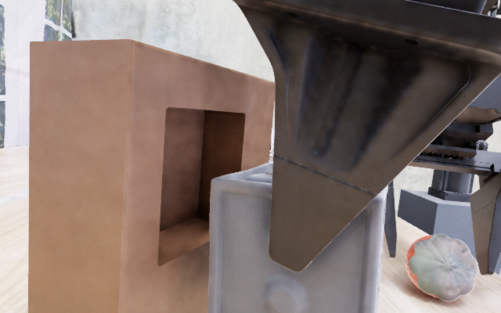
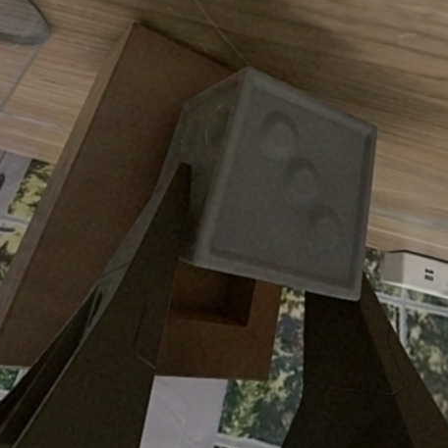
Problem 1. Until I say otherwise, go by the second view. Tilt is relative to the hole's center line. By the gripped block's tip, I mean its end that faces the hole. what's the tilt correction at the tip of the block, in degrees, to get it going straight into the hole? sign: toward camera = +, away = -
+4.8°
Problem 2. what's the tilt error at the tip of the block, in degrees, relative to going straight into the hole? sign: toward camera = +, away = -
-4.8°
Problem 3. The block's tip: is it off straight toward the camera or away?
Away, by 4.8°.
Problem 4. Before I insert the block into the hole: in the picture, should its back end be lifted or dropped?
Lifted
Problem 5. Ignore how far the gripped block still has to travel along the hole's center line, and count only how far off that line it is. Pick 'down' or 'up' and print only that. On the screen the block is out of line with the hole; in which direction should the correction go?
down
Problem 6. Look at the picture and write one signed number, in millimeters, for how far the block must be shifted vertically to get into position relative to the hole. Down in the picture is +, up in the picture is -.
+22.6 mm
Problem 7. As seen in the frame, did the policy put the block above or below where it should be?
Above
